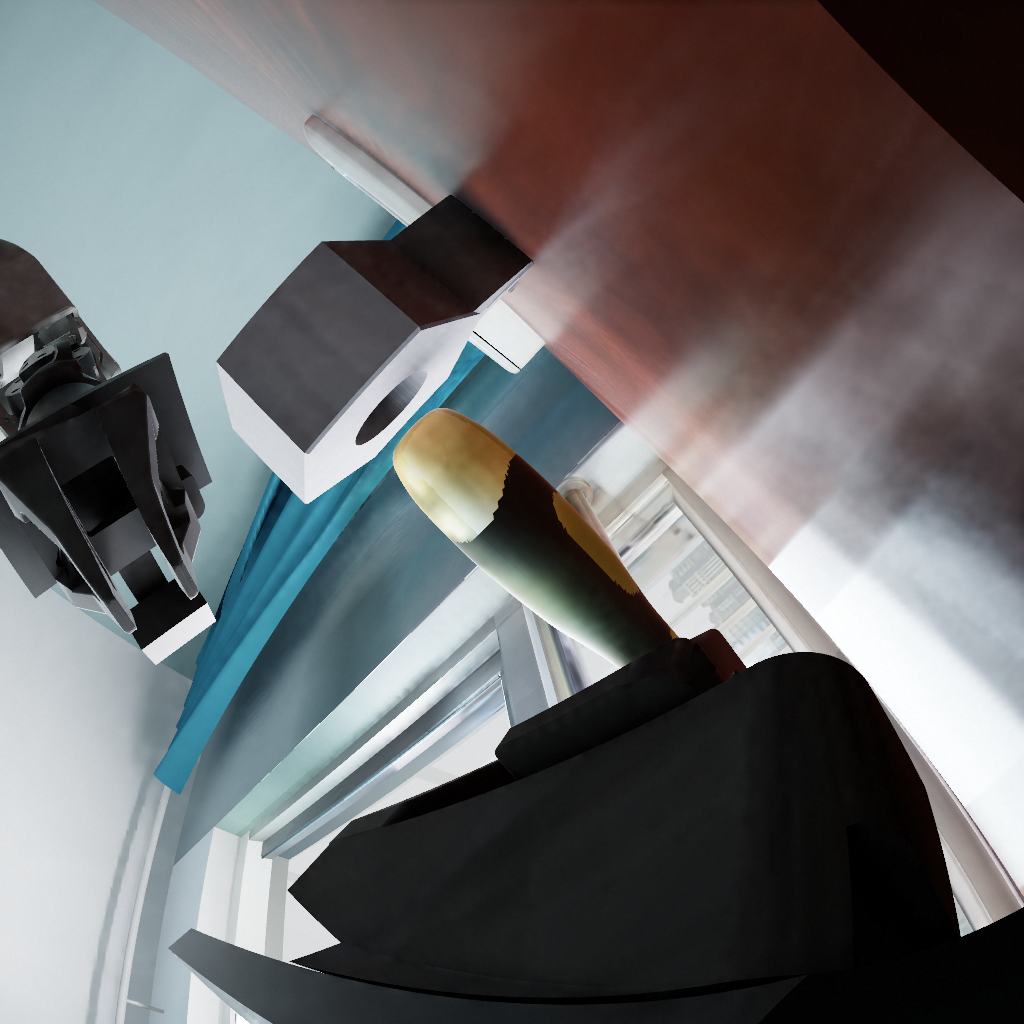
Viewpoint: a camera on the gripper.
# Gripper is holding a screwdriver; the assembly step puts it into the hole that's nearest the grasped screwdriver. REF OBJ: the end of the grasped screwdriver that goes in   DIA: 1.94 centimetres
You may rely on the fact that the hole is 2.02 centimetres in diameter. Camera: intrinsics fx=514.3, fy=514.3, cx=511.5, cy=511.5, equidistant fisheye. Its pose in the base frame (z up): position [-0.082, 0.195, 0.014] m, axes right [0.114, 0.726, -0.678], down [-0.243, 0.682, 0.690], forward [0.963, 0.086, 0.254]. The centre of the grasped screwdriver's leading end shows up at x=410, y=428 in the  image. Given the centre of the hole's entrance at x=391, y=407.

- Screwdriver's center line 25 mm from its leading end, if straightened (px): x=507, y=519
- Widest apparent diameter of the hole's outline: 103 px
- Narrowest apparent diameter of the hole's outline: 23 px
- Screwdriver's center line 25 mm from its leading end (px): x=507, y=518
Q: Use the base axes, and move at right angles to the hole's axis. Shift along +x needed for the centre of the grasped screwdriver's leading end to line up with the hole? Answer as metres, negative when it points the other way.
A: +0.004
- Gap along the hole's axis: 0.006 m
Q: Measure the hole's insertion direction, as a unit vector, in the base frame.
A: [0.00, -1.00, 0.00]
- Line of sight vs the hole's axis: 77°
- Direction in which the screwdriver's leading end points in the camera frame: [-0.73, -0.68, -0.10]
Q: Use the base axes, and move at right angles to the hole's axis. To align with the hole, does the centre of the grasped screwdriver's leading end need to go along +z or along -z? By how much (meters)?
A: 0.001 m +z
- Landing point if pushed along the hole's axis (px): x=387, y=406
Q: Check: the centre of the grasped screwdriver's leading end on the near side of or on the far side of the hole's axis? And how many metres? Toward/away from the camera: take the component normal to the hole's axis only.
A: 0.004 m to the near side
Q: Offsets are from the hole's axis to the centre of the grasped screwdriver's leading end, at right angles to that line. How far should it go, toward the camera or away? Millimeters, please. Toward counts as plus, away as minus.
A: -4 mm
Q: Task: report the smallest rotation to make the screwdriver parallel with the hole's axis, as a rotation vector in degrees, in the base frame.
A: [0, 0, 1]
